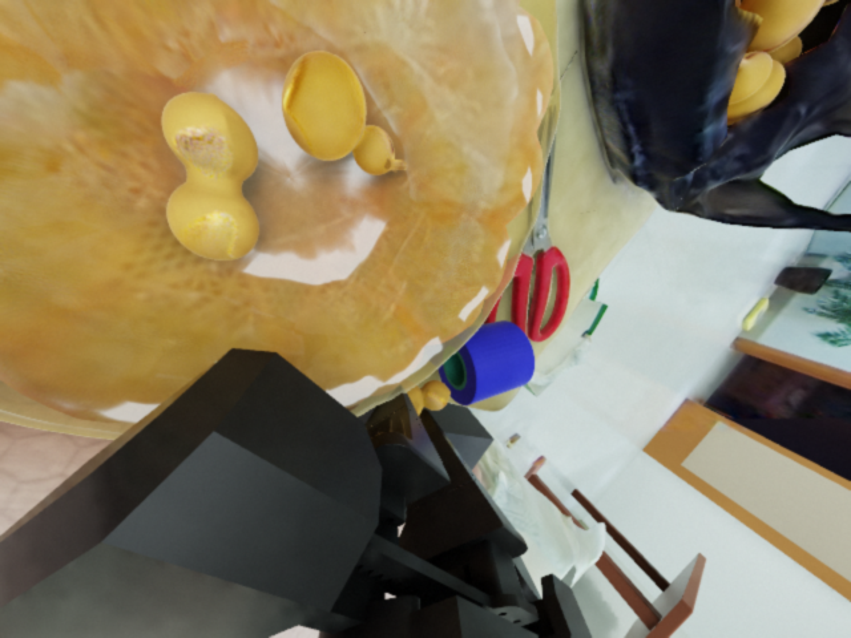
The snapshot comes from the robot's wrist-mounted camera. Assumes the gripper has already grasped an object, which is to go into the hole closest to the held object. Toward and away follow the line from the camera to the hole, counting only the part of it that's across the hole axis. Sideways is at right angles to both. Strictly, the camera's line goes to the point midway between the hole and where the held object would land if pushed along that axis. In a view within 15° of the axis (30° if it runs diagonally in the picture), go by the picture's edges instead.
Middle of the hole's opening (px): x=453, y=368
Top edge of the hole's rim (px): x=448, y=350
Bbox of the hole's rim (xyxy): [444, 350, 464, 386]
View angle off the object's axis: 78 degrees
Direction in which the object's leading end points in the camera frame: [0.98, -0.14, 0.15]
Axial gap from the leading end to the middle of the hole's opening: 10.2 mm
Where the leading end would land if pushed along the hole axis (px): x=463, y=387
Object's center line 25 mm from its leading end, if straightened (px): x=415, y=403
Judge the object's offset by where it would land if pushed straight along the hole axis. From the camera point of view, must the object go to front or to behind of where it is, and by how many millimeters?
To behind, 4.5 mm
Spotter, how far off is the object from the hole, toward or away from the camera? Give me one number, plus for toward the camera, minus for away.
+4.5 mm
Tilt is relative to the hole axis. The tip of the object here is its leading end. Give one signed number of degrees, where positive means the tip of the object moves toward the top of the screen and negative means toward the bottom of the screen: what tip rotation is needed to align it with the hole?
5
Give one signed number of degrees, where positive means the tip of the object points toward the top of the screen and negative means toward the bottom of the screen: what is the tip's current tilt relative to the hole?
-5
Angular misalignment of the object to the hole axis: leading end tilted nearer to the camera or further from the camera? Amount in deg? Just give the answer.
Nearer, 15 degrees
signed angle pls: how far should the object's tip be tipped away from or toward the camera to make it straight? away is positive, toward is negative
+15°
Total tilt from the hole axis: 16 degrees
